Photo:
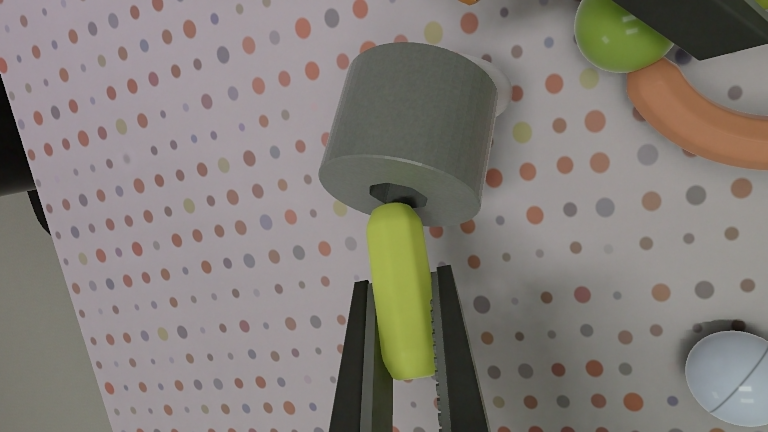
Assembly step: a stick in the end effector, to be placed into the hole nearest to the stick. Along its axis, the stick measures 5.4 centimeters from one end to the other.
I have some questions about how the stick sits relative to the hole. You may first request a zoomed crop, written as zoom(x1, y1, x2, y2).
zoom(190, 130, 460, 400)
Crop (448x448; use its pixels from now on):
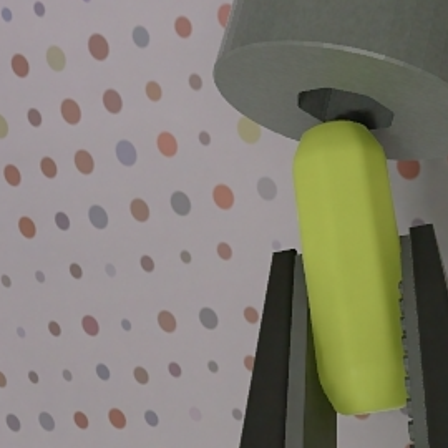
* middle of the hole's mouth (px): (345, 110)
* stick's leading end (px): (333, 130)
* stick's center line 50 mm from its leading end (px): (370, 391)
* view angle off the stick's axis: 69 degrees
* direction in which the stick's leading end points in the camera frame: [-0.13, -0.93, 0.34]
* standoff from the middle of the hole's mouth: 2.9 mm
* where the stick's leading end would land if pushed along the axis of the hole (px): (336, 117)
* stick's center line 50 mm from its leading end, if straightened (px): (274, 386)
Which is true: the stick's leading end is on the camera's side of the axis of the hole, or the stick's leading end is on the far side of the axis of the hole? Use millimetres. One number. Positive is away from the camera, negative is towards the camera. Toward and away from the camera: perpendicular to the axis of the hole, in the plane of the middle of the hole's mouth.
4.7
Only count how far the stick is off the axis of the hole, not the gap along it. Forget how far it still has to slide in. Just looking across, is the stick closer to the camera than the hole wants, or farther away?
farther away
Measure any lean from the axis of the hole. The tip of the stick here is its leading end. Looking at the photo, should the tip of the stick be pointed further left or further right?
It should be pointed further right.
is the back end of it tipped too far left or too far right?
right
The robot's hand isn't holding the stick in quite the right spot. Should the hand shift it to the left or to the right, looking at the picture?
It should shift it to the right.
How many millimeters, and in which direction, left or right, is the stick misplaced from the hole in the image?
1.3 mm, left
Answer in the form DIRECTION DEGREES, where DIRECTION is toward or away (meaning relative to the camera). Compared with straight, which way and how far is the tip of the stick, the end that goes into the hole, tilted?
away 2
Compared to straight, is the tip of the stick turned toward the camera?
No
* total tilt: 20 degrees
